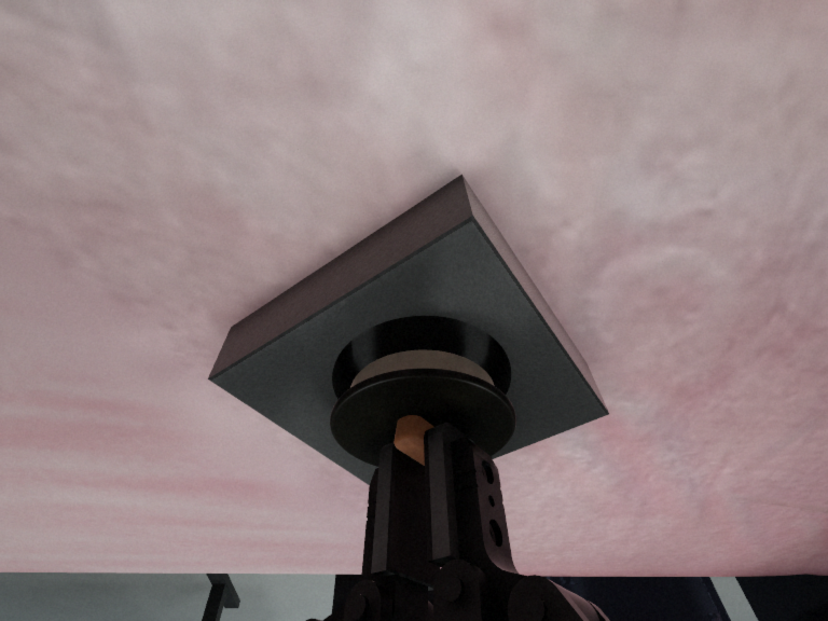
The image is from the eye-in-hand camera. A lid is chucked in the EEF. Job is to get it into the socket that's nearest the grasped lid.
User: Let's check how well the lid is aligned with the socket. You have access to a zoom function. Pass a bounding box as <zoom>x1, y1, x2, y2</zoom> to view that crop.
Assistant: <zoom>270, 170, 610, 510</zoom>
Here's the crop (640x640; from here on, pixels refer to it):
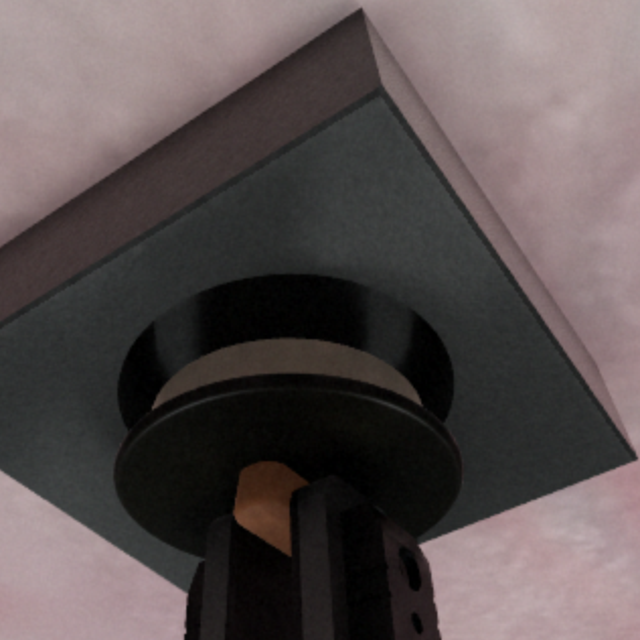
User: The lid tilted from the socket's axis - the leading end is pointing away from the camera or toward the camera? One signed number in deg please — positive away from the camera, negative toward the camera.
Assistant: -5
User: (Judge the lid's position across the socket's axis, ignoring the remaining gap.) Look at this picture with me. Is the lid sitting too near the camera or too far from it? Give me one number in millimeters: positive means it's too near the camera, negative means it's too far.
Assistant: -2.5 mm
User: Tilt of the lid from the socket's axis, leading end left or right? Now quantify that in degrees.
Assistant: right, 1 degree
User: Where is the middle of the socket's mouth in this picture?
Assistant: (286, 402)
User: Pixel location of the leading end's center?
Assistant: (287, 424)
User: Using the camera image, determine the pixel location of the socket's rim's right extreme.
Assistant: (453, 394)
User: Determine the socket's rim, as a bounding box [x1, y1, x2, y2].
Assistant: [118, 274, 453, 501]
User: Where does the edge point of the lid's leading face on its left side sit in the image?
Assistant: (152, 427)
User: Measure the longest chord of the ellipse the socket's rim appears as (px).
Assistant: 336 px
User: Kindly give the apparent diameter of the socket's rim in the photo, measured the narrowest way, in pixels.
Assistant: 227 px
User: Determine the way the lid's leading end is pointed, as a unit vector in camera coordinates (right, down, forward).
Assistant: [0.00, -0.70, 0.71]
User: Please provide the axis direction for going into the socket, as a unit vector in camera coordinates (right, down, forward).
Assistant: [-0.02, -0.63, 0.77]
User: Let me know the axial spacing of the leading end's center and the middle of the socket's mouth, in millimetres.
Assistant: 3.0 mm
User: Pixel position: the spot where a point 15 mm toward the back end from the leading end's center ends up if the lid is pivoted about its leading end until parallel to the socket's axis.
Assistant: (290, 494)
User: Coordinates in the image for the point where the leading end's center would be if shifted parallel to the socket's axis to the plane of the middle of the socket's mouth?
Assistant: (286, 411)
